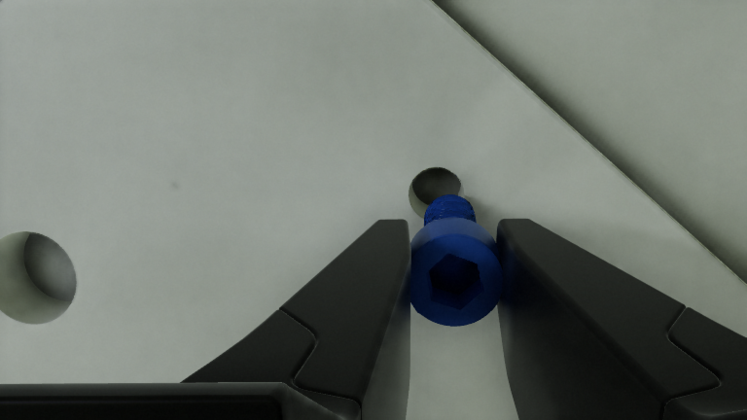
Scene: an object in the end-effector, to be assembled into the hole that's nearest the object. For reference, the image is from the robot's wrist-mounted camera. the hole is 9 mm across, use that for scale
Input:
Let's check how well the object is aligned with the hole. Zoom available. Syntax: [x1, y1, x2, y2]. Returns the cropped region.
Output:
[370, 80, 560, 270]
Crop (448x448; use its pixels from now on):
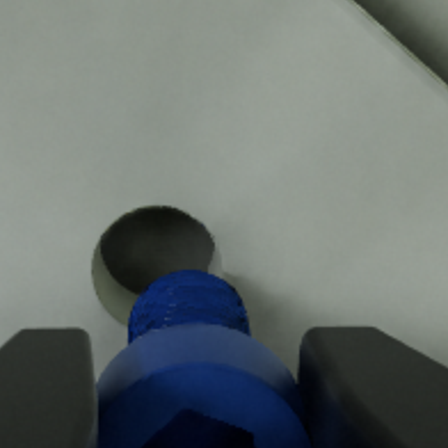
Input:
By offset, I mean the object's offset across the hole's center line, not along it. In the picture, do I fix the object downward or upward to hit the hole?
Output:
Fix it upward in the picture.
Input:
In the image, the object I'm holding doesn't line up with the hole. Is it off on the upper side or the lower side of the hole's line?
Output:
lower
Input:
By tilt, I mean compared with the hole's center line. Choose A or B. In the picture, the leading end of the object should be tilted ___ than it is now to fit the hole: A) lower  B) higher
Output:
A
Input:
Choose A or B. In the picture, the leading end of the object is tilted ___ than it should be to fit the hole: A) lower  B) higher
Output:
B
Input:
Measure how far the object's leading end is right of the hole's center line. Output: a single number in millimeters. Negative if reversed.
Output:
+2
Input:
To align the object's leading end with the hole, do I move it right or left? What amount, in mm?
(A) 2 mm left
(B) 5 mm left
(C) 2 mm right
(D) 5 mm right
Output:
A
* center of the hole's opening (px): [156, 270]
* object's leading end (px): [188, 324]
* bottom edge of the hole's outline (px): [155, 332]
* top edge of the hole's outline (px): [157, 206]
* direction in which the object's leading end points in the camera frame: [0.07, -0.29, 0.96]
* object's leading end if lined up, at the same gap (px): [156, 276]
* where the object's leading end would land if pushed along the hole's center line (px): [187, 316]
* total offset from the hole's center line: 4 mm
